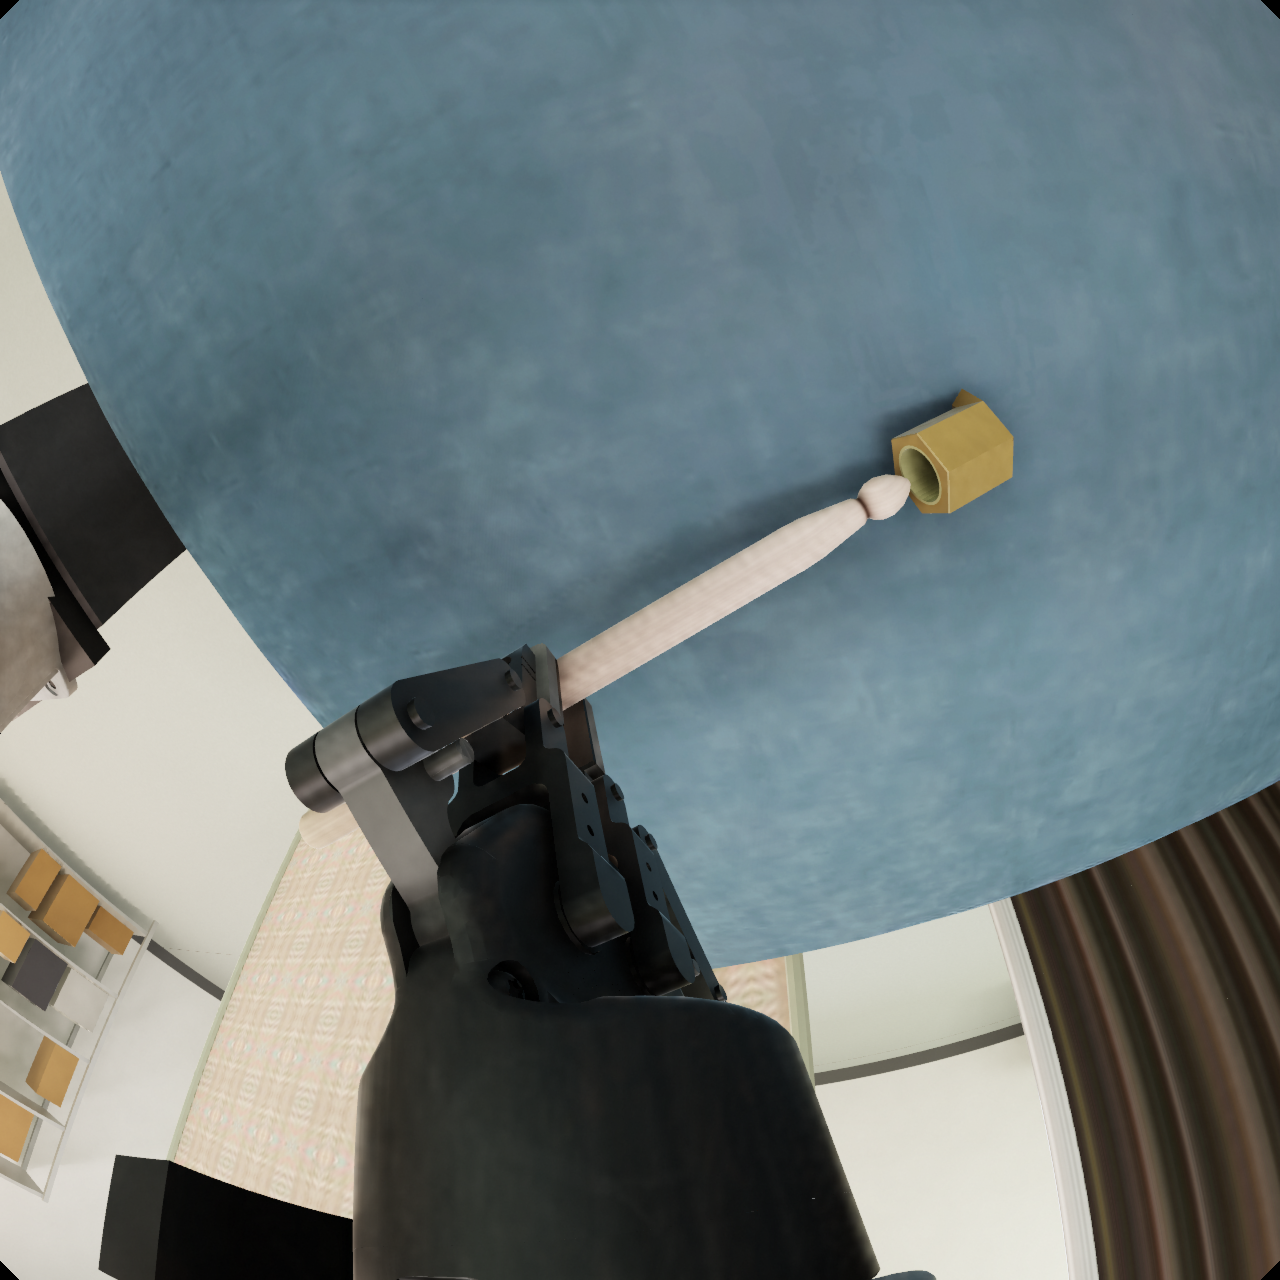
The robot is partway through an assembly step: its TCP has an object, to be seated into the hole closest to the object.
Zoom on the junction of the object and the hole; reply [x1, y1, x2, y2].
[760, 390, 950, 580]
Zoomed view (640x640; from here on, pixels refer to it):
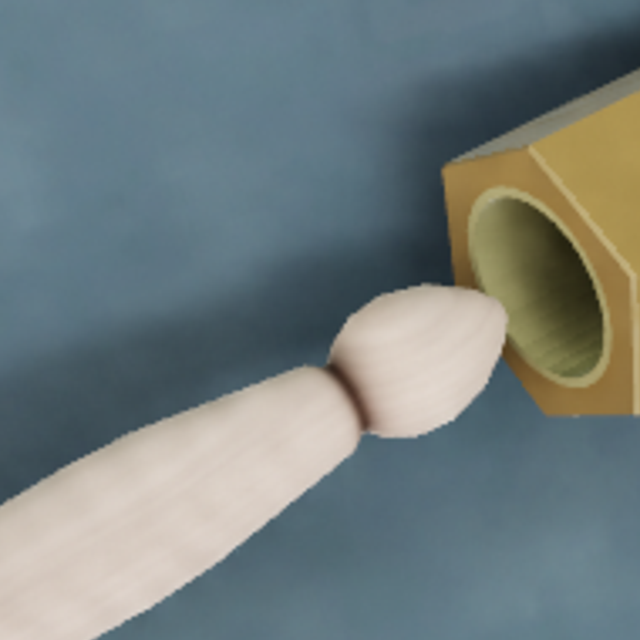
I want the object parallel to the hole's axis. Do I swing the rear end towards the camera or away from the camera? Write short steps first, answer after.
Leading end at (501, 308)
50 mm back along its center line: (78, 559)
If it were straight, that would be at (80, 533)
The difference has a component of 17.0 px away from the camera
At about 3.3 px/mm, that's 17.0 / 3.3 = 5.2 mm
Its rear end leans asin(5.2 / 50) = 6° that way, so its leading end points towards the camera
=> towards
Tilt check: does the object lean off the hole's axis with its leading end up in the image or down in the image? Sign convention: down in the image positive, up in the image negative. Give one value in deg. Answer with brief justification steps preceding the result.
Leading end at (501, 308)
50 mm back along its center line: (78, 559)
If it were straight, that would be at (80, 533)
The difference has a component of 21.9 px down in the image
At about 11.06 px/mm, that's 21.9 / 11.06 = 2.0 mm
Its rear end leans asin(2.0 / 50) = 2° that way, so its leading end points up in the image
=> -2
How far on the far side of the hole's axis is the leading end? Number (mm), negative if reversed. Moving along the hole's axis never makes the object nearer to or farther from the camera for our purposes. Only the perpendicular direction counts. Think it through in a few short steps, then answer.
Leading end at (501, 308), hole at (537, 288)
Gap along the axis ≈ 0.3 mm
Pushed straight in, it lands at (503, 307)
Its miss has a component of 39.0 px away from the camera
Scale that way ≈ 5.3 px/mm
Offset = 39.0 / 5.3 = 7.4 mm
=> 7.4
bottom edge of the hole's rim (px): (584, 376)
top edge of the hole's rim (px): (489, 200)
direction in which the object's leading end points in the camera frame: [0.86, -0.51, -0.07]
